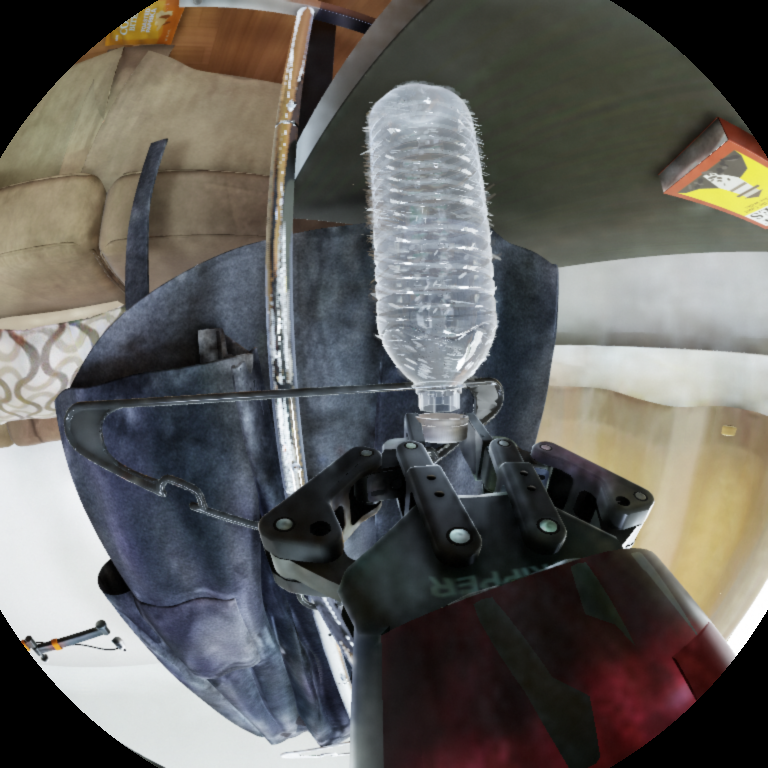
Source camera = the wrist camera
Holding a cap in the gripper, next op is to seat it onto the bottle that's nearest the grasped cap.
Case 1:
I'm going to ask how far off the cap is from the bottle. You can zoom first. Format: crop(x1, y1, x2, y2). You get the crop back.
crop(410, 370, 510, 470)
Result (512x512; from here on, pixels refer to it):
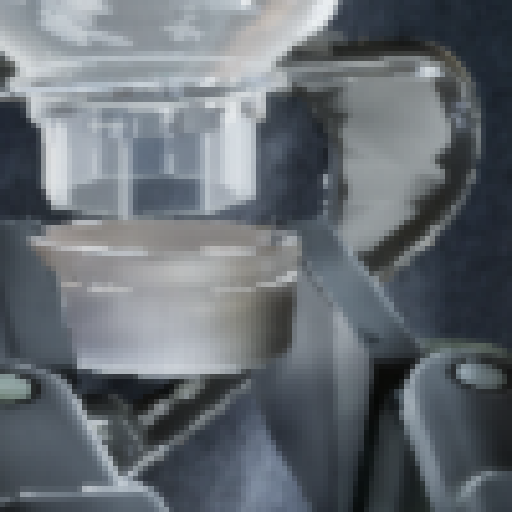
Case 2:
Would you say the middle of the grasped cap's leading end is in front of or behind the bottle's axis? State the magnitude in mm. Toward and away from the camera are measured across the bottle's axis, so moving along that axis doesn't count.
Hard to tell from this view: probably between 17.0 mm in front and 5.0 mm in front. A closer look or another angle would help.
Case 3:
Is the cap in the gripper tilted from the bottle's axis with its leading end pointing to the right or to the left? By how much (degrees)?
1° right
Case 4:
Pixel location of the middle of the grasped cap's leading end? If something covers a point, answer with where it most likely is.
x=163, y=236
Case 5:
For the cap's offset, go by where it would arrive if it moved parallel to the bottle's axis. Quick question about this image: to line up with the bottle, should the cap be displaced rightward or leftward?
It should be displaced leftward.
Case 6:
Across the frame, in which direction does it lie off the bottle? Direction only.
right
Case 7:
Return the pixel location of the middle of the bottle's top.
x=148, y=194
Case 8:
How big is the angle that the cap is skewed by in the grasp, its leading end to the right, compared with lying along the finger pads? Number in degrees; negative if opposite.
-1
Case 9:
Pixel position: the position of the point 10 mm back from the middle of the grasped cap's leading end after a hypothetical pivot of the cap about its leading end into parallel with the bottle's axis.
x=163, y=328
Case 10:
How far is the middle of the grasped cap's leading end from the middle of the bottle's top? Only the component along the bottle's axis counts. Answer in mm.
2.6 mm
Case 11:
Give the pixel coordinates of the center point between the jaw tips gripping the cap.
x=145, y=302
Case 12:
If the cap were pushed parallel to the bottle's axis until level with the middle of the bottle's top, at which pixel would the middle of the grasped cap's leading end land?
x=163, y=211
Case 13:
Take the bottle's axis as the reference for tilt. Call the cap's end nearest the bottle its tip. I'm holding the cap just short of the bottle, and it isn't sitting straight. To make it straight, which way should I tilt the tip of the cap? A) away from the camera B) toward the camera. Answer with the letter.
B
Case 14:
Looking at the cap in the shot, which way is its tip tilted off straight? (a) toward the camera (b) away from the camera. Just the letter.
b
